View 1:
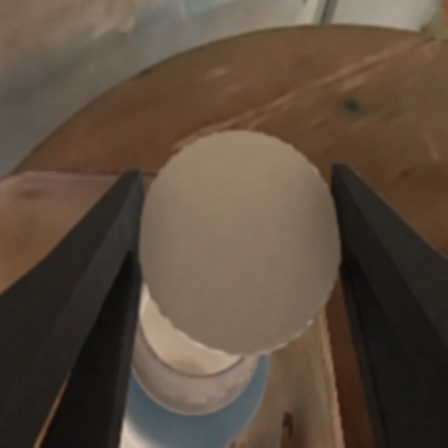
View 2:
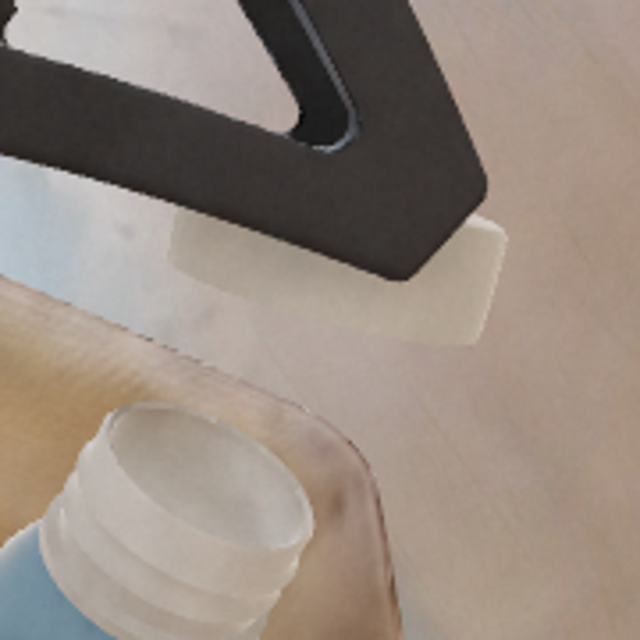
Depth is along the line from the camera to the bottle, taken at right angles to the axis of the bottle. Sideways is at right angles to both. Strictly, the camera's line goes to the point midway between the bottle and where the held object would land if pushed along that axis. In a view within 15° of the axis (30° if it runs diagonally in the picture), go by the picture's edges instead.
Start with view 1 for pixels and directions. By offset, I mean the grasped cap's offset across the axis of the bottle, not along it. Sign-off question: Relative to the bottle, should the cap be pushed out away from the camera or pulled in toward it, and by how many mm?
In toward the camera, 1 mm
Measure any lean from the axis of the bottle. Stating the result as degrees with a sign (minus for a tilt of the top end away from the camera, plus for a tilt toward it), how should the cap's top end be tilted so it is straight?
-15°
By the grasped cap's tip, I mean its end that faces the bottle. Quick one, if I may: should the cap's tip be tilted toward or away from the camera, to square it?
Toward
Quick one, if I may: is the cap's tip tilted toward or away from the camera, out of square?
Away
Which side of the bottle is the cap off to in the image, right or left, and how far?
Right, 6 mm
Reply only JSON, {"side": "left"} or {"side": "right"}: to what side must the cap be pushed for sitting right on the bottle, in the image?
{"side": "left"}
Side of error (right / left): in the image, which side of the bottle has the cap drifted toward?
Right
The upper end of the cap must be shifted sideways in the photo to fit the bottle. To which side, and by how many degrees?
Right, 5°
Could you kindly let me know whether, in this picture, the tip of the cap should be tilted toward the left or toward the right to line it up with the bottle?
The tip should be tilted toward the left.
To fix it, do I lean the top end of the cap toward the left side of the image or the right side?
Right side
